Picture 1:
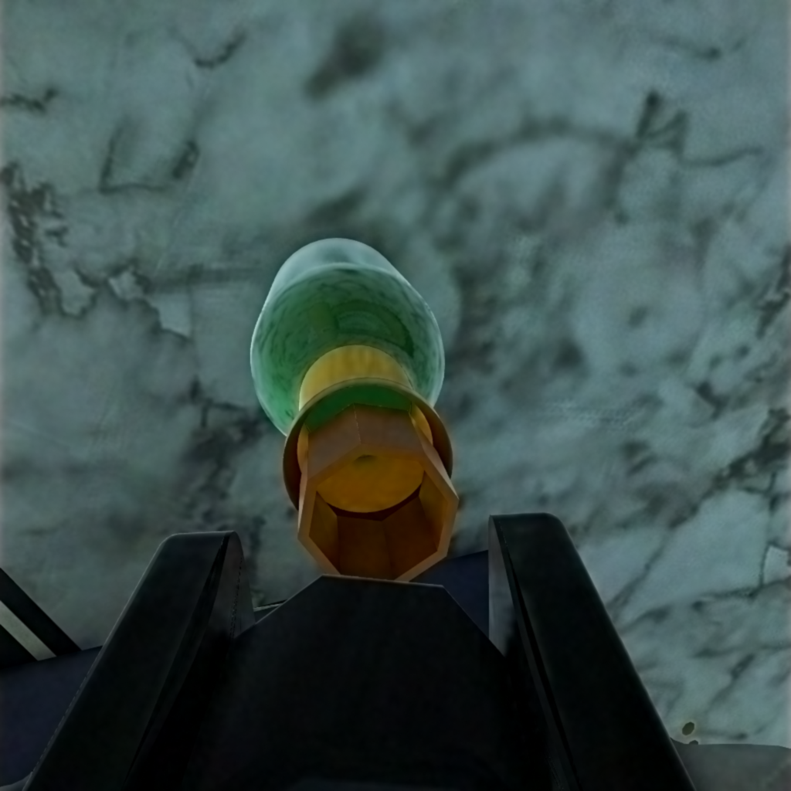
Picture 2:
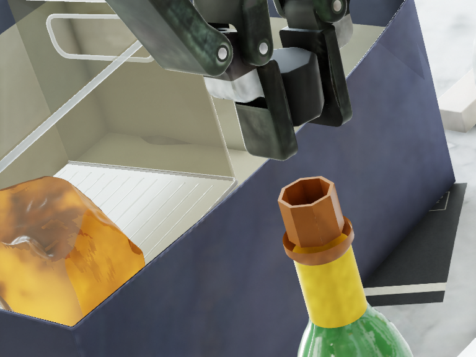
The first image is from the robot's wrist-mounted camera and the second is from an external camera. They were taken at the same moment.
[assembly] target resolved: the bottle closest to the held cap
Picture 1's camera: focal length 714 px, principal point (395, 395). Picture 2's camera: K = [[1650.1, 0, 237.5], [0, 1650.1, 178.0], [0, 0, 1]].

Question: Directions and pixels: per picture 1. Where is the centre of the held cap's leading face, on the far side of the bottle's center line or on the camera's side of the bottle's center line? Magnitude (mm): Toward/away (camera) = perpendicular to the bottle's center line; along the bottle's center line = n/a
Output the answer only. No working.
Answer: 1.3 mm to the far side
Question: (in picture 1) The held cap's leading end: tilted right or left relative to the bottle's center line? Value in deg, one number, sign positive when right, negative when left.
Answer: +5
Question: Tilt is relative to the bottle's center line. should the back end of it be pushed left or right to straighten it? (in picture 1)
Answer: right
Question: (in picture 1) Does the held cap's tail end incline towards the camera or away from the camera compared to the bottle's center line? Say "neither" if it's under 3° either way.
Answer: neither
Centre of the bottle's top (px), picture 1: (379, 519)
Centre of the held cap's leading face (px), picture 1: (367, 693)
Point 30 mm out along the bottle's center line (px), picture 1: (407, 663)
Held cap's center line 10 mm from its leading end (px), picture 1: (365, 780)
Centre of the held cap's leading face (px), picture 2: (289, 114)
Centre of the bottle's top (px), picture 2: (305, 191)
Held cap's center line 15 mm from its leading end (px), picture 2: (283, 77)
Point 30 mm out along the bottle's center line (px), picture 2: (286, 123)
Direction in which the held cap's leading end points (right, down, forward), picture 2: [0.18, 0.88, 0.45]
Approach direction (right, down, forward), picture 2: [0.25, 0.84, 0.49]
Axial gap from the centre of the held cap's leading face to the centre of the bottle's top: 31.4 mm
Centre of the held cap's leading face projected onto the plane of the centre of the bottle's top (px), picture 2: (309, 185)
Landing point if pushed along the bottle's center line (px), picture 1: (350, 533)
